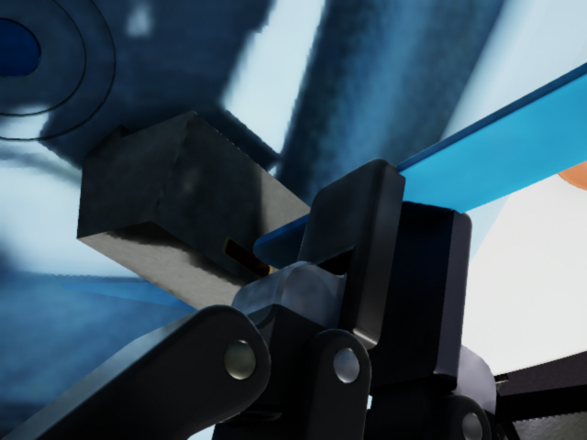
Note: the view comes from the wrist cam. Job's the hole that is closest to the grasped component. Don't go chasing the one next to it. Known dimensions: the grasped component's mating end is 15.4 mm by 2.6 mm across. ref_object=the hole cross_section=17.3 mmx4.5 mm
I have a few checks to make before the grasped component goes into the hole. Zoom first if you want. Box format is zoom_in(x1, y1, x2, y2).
zoom_in(190, 170, 360, 340)
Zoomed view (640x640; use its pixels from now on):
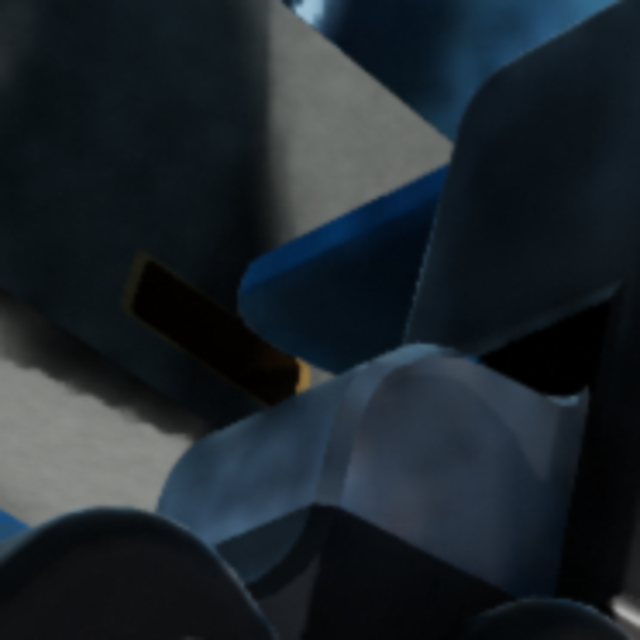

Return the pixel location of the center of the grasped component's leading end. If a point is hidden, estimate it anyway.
x=297, y=342

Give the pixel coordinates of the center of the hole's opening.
x=219, y=339

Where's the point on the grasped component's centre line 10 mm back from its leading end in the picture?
x=380, y=302

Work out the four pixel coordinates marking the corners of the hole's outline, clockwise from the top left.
x=147, y=256, x=303, y=365, x=288, y=418, x=129, y=311

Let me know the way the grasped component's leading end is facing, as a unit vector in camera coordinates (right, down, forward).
[-0.57, 0.31, 0.76]

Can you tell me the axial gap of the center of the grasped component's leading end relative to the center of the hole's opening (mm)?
12.9 mm

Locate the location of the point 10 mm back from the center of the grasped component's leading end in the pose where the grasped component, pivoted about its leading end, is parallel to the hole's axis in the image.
x=406, y=326

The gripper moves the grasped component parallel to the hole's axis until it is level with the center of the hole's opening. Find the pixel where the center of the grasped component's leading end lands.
x=169, y=362

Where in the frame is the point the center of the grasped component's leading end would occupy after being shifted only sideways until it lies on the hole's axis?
x=347, y=319

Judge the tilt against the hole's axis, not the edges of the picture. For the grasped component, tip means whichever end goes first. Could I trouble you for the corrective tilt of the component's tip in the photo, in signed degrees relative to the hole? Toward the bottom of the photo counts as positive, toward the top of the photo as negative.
-10°

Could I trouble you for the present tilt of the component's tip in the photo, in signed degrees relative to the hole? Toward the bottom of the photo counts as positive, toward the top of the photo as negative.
+10°

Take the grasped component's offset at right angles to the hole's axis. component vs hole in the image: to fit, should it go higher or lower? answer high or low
high

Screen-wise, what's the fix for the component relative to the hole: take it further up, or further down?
Take it further up on the screen.

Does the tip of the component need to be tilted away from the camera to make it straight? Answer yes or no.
no

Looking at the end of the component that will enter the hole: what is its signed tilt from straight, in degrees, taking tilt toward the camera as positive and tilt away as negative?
-11°

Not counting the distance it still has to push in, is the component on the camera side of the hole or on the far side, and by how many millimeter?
On the camera side, 5.3 mm.

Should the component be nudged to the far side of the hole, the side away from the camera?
Yes

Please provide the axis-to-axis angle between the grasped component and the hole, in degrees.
15°
